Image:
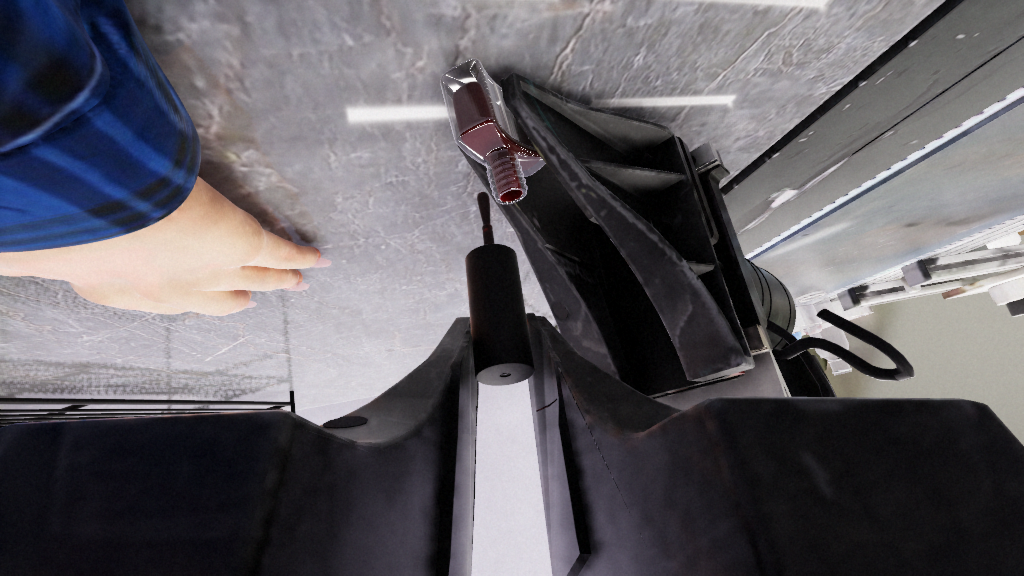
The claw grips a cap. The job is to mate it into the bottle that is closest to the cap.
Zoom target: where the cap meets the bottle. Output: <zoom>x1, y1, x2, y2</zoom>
<zoom>410, 140, 540, 270</zoom>
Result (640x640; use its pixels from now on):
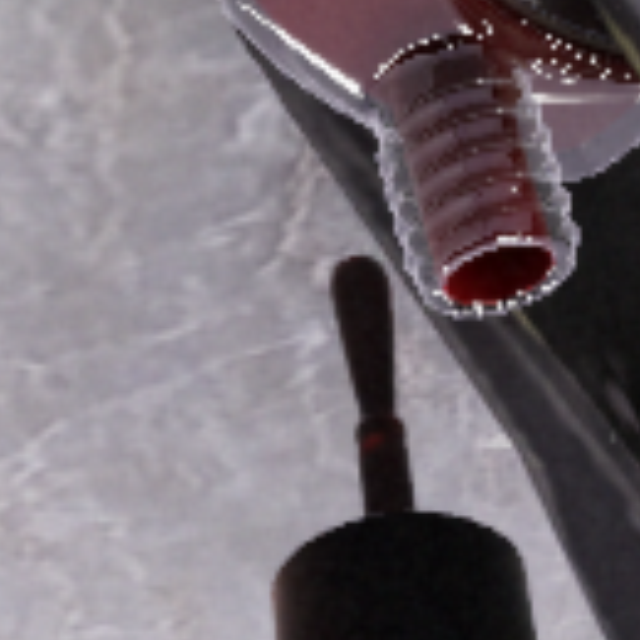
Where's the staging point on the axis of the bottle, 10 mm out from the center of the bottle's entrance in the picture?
[531, 407]
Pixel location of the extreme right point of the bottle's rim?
[552, 262]
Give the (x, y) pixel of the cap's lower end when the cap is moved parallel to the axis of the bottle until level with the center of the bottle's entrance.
[353, 251]
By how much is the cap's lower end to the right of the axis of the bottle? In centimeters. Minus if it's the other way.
-0.89
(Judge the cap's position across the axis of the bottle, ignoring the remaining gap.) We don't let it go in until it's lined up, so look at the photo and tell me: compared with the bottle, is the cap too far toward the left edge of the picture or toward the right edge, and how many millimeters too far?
Toward the left edge, 8.9 mm
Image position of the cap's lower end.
[357, 269]
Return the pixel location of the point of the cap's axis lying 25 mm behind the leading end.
[396, 587]
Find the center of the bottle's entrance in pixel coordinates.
[499, 275]
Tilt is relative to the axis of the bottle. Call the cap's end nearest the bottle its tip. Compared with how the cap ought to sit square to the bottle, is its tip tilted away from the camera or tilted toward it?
Away from the camera
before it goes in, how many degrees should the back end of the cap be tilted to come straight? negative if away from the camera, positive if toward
-14°
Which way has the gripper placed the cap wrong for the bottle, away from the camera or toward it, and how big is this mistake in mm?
Toward the camera, 7.8 mm.
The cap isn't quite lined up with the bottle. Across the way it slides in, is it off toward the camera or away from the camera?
toward
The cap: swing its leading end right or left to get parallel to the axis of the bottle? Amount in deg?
left, 4 degrees
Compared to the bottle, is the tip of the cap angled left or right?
Right.
